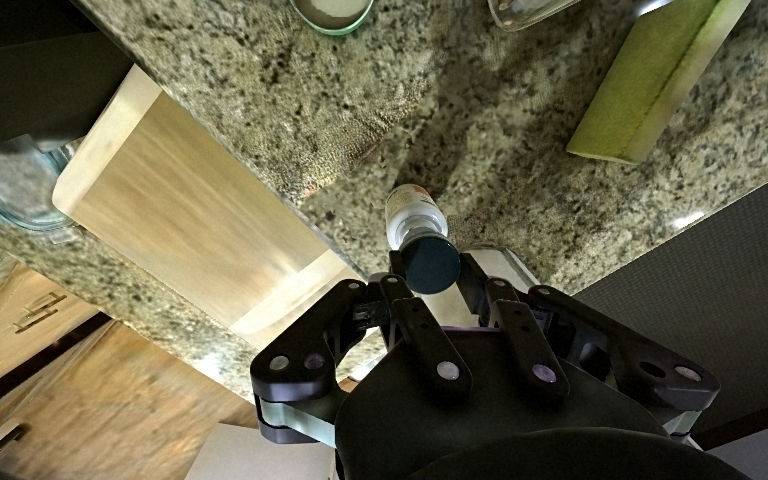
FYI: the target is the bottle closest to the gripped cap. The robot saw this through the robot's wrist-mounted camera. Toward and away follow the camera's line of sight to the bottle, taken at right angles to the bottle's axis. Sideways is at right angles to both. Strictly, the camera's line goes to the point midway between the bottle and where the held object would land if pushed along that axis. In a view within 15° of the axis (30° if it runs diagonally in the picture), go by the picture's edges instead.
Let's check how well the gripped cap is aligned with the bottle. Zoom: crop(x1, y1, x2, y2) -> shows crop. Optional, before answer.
crop(370, 190, 480, 300)
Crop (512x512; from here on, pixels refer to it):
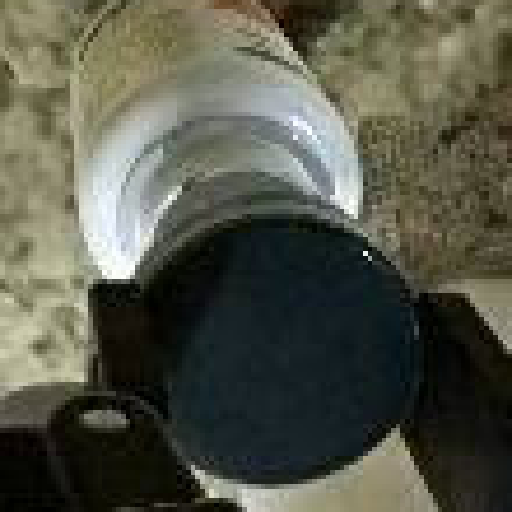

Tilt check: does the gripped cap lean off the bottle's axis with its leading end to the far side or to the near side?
far side

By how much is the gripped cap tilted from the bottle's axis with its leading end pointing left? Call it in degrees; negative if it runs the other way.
0

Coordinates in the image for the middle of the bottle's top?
(239, 255)

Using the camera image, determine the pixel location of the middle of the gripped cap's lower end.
(261, 322)

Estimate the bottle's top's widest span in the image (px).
199 px

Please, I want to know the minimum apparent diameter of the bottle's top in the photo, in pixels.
176 px

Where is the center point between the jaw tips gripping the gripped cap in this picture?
(264, 347)

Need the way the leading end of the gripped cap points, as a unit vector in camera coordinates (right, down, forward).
[0.02, -0.34, 0.94]

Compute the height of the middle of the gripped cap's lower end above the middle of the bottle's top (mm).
22.3 mm

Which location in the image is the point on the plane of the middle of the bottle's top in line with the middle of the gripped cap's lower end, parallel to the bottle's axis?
(239, 256)

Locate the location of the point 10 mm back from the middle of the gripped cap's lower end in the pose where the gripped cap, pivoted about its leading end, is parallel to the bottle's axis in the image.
(273, 356)
